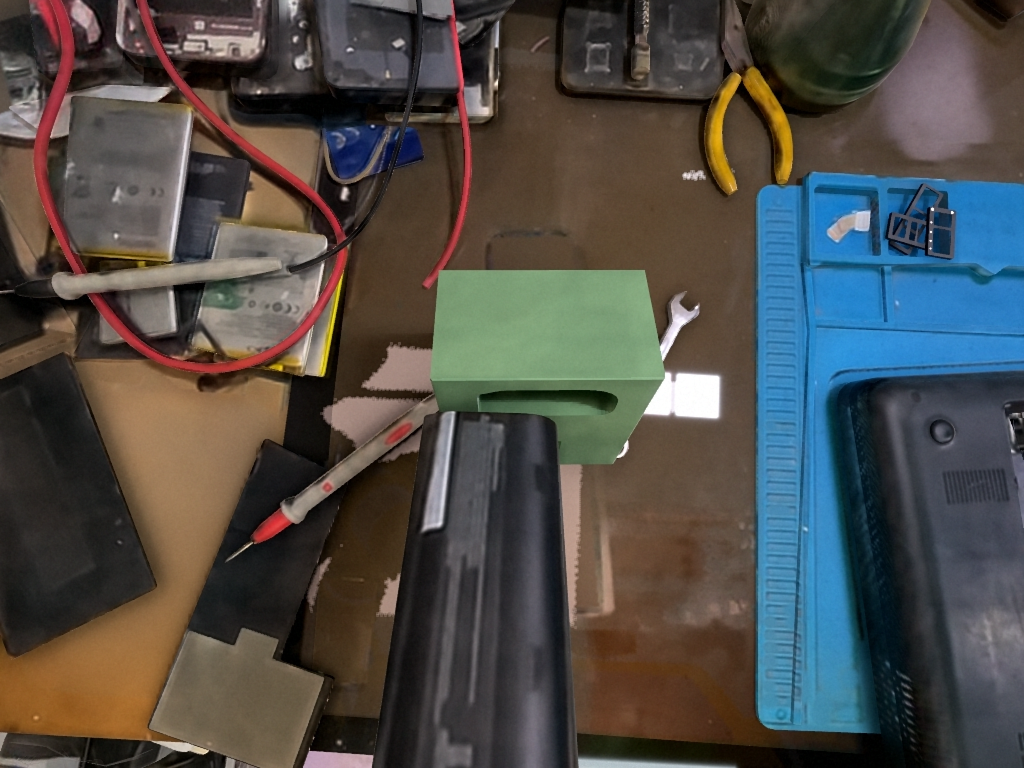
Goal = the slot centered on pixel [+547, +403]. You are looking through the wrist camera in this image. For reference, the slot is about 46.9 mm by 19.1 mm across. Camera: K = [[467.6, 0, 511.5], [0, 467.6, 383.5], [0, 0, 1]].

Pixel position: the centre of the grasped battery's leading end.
[491, 425]

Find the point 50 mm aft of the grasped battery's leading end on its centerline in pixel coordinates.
[485, 574]

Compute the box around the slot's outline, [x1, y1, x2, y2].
[476, 389, 618, 416]

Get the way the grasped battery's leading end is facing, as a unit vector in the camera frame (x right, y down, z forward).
[0.01, -0.79, 0.62]

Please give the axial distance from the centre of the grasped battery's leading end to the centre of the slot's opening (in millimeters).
3.5 mm

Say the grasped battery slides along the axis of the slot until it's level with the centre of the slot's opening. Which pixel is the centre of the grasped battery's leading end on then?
[491, 416]

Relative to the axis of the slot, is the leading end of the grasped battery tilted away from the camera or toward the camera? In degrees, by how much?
away, 9°

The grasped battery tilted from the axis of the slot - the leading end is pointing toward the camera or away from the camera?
away

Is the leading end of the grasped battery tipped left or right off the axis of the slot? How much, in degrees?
right, 1°

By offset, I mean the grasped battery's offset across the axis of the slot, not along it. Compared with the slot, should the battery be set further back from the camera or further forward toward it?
Further forward

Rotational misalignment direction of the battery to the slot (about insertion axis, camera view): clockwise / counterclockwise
clockwise
